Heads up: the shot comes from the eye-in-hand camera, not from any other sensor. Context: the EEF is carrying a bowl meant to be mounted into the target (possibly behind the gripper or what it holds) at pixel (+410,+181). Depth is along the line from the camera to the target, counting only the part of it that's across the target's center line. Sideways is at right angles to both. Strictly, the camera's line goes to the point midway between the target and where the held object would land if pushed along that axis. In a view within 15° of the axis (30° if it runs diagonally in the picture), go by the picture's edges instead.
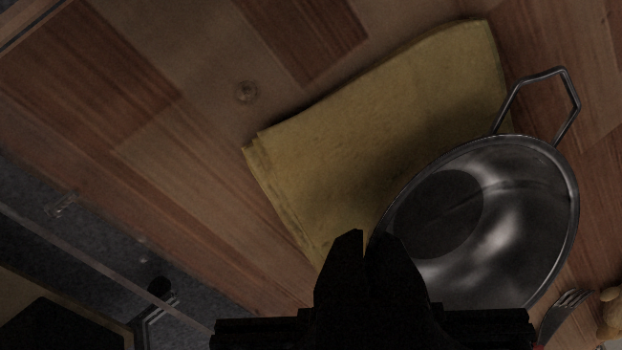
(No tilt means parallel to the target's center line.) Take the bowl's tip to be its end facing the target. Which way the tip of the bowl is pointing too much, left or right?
It points too much to the left.
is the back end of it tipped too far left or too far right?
right
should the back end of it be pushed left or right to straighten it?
left
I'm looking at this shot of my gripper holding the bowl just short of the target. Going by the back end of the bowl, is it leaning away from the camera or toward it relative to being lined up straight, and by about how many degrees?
Toward the camera, 5°
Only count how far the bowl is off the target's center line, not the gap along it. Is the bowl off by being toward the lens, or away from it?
Away from the lens, 22 mm.
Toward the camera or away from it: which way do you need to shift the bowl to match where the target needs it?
Toward
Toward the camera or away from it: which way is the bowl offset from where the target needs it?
Away
